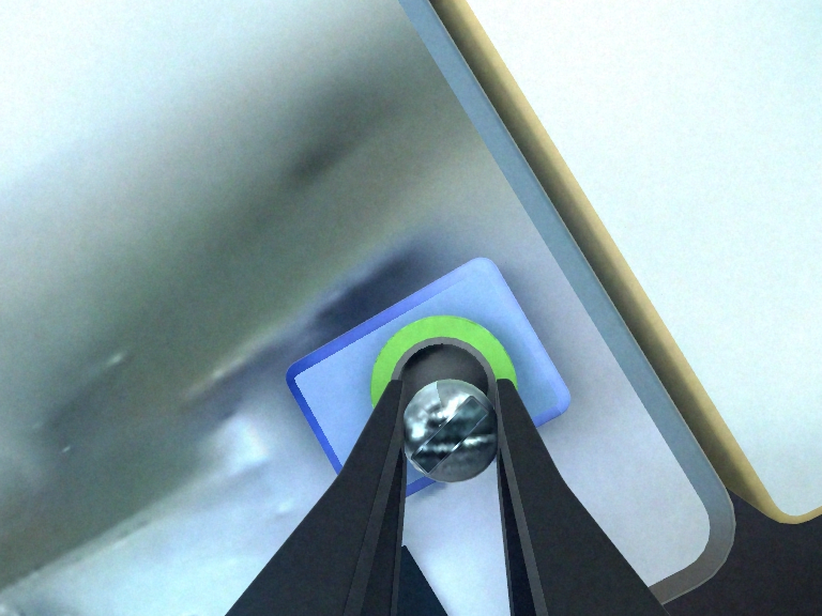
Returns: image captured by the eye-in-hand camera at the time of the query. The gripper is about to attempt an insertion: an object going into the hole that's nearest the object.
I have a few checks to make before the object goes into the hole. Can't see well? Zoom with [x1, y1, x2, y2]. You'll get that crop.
[280, 270, 550, 540]
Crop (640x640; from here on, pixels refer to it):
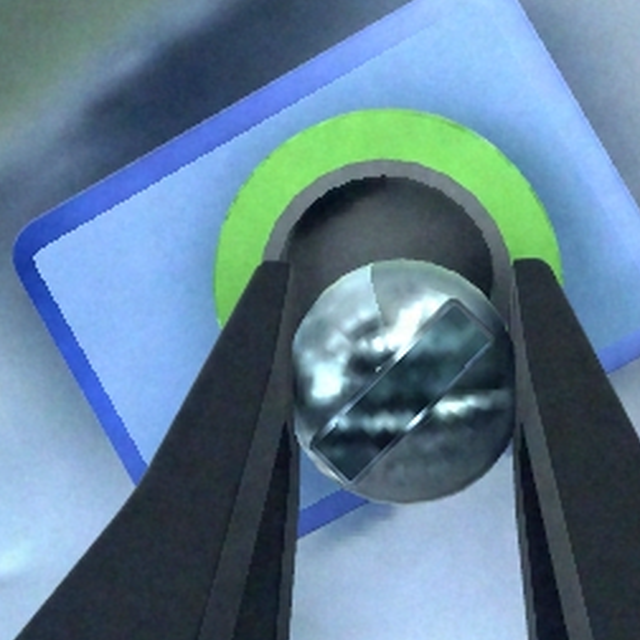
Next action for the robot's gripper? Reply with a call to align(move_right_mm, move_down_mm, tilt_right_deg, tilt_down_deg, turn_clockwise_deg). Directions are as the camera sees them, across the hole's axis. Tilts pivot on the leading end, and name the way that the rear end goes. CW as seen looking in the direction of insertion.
align(-2.1, -7.9, -1, 3, 0)
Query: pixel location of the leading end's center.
(403, 368)
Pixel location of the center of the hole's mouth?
(385, 285)
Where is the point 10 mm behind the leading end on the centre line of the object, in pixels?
(402, 388)
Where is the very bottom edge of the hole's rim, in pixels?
(385, 394)
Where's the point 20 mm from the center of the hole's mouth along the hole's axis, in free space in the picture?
(376, 322)
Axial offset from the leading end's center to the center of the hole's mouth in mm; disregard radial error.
Hard to tell from nearly end-on: probably 0 to 10 mm. A side view would help.
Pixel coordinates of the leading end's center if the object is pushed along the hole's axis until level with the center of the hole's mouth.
(404, 358)
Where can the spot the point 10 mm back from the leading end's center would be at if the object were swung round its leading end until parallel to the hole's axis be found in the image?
(401, 394)
